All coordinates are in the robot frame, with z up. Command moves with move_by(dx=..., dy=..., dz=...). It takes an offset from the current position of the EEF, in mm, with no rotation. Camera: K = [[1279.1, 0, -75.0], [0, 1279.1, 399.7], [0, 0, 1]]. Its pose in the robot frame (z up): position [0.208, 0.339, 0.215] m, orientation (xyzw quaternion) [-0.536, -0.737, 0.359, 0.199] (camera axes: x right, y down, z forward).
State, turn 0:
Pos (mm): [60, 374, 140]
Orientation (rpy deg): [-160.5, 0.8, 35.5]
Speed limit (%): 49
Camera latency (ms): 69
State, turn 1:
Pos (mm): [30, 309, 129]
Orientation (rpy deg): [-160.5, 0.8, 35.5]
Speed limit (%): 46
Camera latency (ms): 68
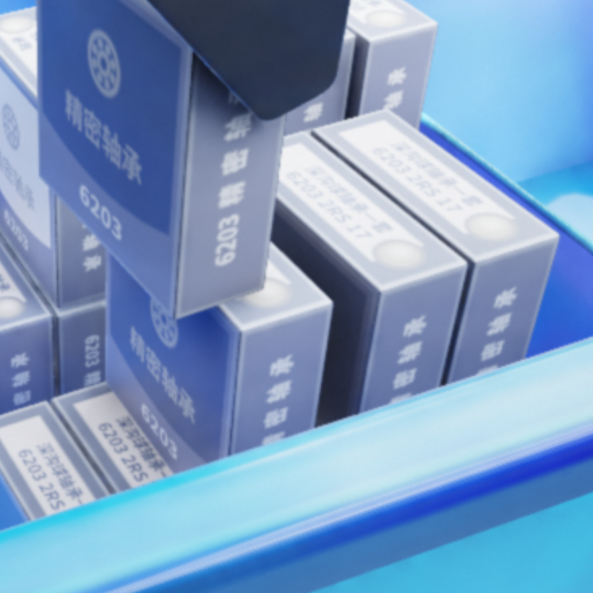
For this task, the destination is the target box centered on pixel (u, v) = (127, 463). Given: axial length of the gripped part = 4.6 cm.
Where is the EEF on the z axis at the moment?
129
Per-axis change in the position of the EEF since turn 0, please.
[-30, -65, -11]
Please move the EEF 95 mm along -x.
move_by(dx=-95, dy=0, dz=0)
